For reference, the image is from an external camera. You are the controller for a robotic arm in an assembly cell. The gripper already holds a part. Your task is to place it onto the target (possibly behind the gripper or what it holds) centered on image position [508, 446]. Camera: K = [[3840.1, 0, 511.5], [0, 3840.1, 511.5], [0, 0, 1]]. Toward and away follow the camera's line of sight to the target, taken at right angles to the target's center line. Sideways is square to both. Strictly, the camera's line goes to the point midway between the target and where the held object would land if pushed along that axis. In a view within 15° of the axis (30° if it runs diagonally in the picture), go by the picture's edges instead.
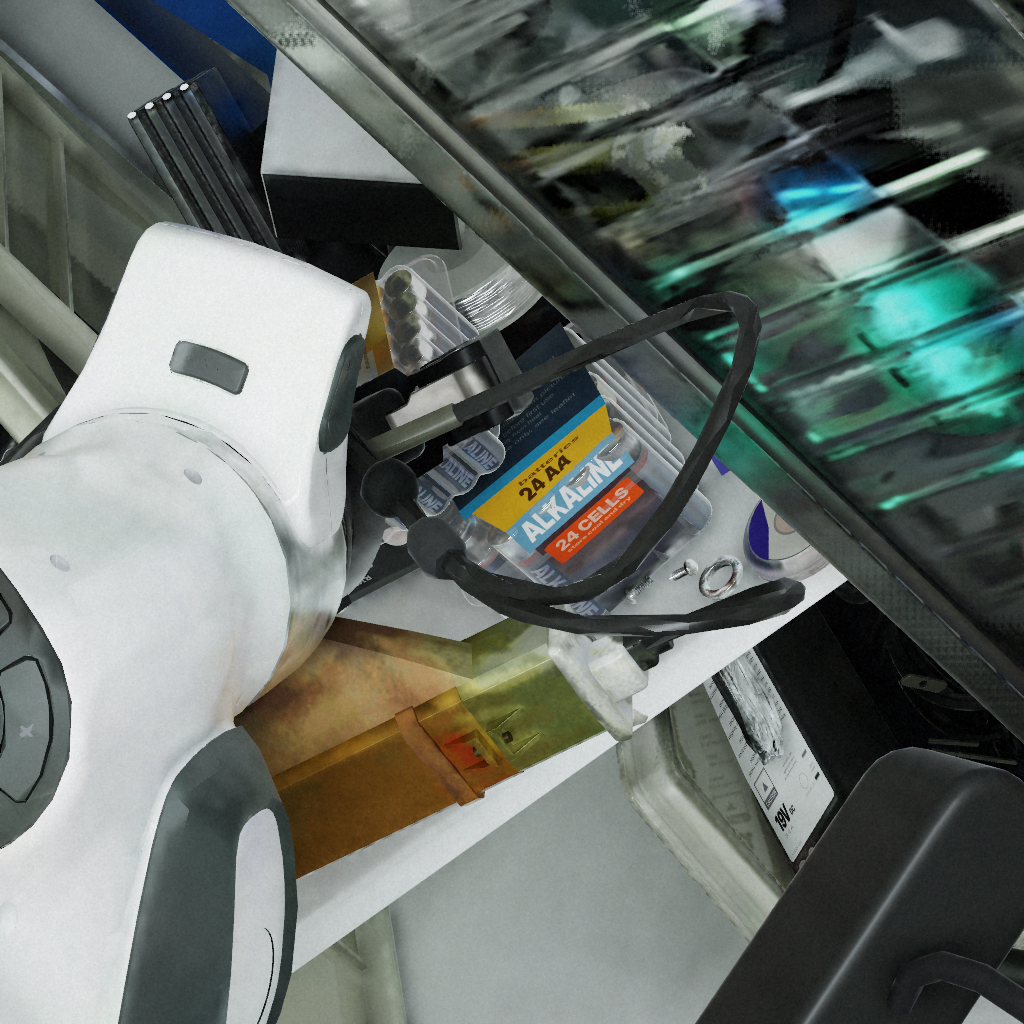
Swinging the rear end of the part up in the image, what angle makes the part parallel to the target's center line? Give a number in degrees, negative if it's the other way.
0
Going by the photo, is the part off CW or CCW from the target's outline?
It's off 15° CW.
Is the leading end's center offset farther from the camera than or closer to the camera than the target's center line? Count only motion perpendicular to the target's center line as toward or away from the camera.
farther
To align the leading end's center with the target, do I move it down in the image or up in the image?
up
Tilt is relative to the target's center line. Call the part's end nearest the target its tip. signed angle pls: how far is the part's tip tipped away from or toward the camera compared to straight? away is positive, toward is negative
+11°
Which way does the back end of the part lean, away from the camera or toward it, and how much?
Toward the camera, 11 degrees.
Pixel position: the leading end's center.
(424, 436)
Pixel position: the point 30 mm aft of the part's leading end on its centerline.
(372, 392)
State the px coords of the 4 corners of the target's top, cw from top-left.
(398, 459), (559, 317), (625, 433), (456, 579)
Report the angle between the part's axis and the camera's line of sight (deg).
45°
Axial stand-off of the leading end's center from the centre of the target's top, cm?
2.4 cm
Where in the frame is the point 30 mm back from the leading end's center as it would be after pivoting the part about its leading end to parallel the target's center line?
(364, 384)
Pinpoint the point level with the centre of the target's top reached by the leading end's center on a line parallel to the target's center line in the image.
(470, 477)
